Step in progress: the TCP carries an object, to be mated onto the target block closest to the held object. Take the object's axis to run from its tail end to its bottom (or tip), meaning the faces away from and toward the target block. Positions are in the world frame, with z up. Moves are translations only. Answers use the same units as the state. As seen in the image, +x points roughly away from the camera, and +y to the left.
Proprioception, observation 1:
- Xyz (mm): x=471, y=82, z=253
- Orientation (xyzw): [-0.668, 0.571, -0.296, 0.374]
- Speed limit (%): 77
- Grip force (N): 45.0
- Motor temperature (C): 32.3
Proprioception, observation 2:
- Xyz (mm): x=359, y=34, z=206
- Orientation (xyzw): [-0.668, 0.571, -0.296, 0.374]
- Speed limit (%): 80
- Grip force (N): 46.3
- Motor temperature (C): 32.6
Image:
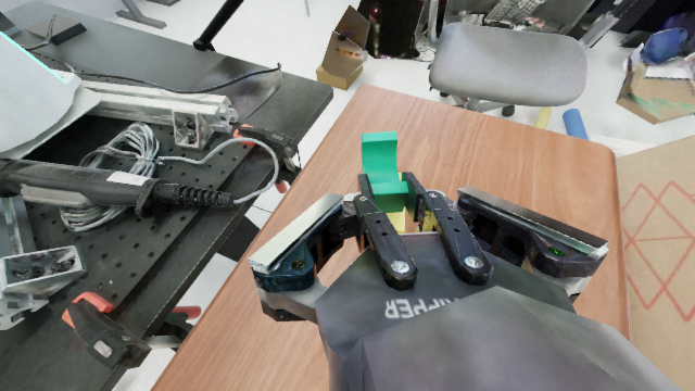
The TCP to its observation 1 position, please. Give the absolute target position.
x=471, y=82, z=253
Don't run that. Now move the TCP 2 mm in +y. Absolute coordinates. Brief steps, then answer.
Now at x=359, y=34, z=206
Move by x=0, y=2, z=0
x: 359 + 0 = 359
y: 34 + 2 = 36
z: 206 + 0 = 206
Answer: x=359, y=36, z=206
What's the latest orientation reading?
[-0.668, 0.571, -0.296, 0.374]
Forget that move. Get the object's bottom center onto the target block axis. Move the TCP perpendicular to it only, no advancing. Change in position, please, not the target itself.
x=-6, y=-10, z=0
